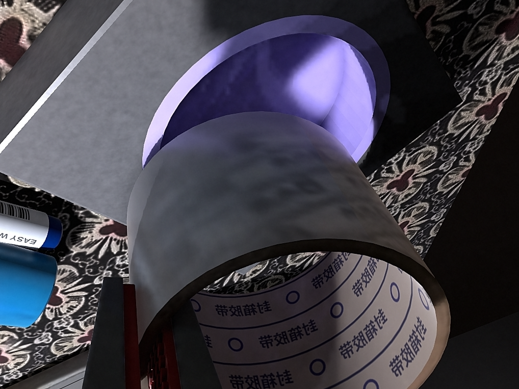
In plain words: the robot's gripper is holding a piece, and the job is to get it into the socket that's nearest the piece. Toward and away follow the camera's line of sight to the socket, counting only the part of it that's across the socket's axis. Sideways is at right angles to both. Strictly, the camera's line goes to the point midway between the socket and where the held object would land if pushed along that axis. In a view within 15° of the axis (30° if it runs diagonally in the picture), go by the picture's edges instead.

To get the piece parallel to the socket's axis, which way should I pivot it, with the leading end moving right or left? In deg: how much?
Left, 5 deg
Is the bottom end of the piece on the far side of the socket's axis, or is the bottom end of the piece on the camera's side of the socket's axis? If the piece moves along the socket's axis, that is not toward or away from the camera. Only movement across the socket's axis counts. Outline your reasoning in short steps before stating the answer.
Leading end at (245, 217), socket at (270, 141)
Gap along the axis ≈ 18.5 mm
Pushed straight in, it lands at (226, 180)
Its miss has a component of 11.2 px away from the camera
Scale that way ≈ 1.88 px/mm
Offset = 11.2 / 1.88 = 6.0 mm
Answer: Far side
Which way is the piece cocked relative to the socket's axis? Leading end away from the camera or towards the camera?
Away
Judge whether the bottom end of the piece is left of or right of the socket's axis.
Left
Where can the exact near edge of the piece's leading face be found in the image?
(190, 125)
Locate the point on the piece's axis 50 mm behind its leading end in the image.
(281, 331)
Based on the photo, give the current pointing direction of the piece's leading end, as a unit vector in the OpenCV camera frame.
[-0.13, -0.60, 0.79]
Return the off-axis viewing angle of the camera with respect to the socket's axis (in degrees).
48 deg
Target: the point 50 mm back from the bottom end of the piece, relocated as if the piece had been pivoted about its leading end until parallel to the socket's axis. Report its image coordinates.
(312, 346)
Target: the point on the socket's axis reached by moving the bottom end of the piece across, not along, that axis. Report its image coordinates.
(293, 177)
